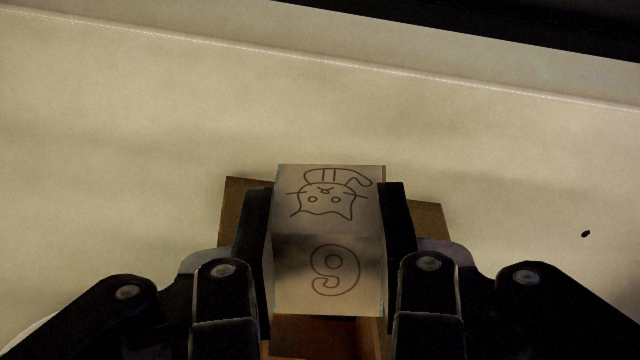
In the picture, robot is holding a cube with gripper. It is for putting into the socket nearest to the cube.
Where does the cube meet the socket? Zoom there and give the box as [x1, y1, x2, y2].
[180, 80, 460, 360]
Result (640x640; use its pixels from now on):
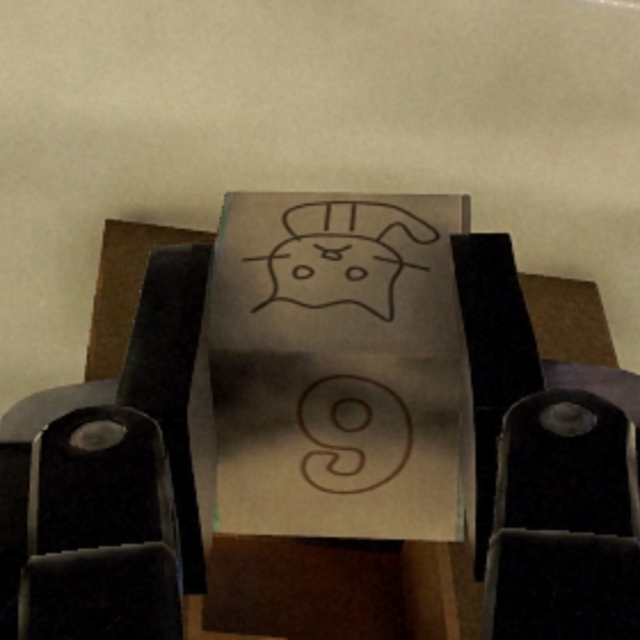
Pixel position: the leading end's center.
[344, 451]
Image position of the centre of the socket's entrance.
[322, 546]
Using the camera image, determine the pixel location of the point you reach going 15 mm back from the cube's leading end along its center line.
[342, 361]
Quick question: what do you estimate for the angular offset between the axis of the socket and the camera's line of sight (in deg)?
43 degrees
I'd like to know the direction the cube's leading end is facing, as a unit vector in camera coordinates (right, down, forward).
[0.03, 0.80, 0.60]
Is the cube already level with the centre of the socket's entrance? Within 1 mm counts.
no
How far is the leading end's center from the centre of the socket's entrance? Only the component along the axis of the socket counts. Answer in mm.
17.7 mm
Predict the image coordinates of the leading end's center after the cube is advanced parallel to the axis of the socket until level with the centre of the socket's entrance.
[318, 545]
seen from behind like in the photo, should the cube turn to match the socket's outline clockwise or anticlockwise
anticlockwise
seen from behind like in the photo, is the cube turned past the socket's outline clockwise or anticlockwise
clockwise
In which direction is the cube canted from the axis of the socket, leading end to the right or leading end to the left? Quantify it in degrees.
right, 13 degrees
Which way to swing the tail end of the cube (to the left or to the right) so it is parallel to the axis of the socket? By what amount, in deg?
right, 13 degrees
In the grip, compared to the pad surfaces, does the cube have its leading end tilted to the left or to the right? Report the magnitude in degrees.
0 degrees
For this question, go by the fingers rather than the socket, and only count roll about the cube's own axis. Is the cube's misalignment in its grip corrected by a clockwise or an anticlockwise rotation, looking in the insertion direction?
Anticlockwise
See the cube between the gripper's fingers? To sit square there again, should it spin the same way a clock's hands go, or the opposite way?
It should spin the opposite way to a clock's hands, by 5°.
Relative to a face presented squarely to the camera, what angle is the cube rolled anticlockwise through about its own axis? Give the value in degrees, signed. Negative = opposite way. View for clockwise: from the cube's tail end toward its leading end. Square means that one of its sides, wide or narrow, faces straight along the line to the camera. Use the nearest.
-5
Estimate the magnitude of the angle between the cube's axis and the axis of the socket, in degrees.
13 degrees
